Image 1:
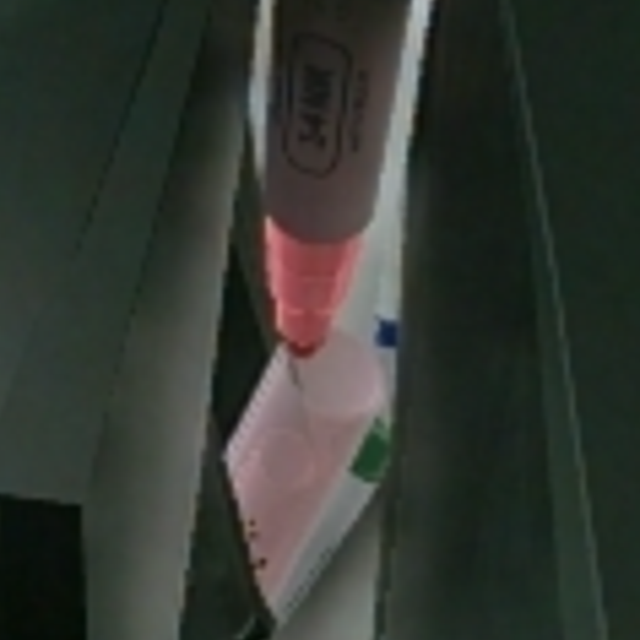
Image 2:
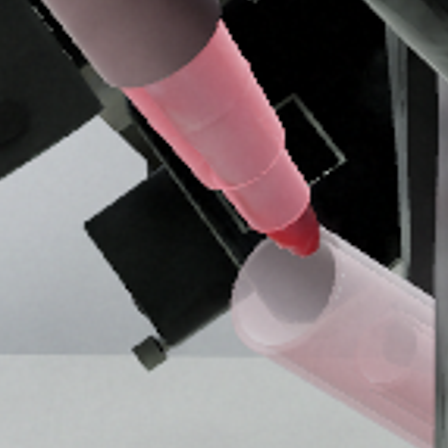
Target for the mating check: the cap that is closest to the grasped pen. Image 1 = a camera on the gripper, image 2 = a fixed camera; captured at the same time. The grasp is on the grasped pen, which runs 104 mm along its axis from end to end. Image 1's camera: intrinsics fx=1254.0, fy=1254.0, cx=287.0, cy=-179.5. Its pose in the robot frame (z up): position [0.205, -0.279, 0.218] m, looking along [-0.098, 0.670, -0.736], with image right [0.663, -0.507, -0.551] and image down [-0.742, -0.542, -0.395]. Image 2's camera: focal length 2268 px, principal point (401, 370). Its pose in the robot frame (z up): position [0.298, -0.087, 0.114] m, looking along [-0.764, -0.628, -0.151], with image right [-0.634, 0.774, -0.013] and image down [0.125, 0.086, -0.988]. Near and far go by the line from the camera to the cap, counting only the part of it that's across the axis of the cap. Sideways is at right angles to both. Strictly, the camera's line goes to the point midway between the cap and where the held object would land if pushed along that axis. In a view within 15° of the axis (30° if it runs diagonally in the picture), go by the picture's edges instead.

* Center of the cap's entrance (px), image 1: (333, 369)
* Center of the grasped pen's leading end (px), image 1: (299, 354)
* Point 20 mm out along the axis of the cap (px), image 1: (401, 242)
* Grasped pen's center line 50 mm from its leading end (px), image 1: (337, 24)
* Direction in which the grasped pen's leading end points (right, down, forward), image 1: [-0.06, 0.81, 0.58]
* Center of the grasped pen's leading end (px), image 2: (312, 250)
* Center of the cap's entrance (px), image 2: (285, 287)
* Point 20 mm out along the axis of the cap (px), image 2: (138, 196)
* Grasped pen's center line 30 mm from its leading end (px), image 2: (138, 4)
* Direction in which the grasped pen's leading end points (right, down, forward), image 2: [0.44, 0.62, 0.66]
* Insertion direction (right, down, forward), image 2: [0.57, 0.35, 0.75]
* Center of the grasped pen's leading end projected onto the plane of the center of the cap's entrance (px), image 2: (317, 253)
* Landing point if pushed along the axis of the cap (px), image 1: (297, 358)
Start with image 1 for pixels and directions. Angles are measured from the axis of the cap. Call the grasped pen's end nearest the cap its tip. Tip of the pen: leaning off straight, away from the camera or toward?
Away
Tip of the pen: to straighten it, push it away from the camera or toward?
Toward
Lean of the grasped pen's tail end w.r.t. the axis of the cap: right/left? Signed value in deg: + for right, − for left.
-11
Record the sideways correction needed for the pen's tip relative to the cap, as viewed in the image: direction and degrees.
Left, 11°
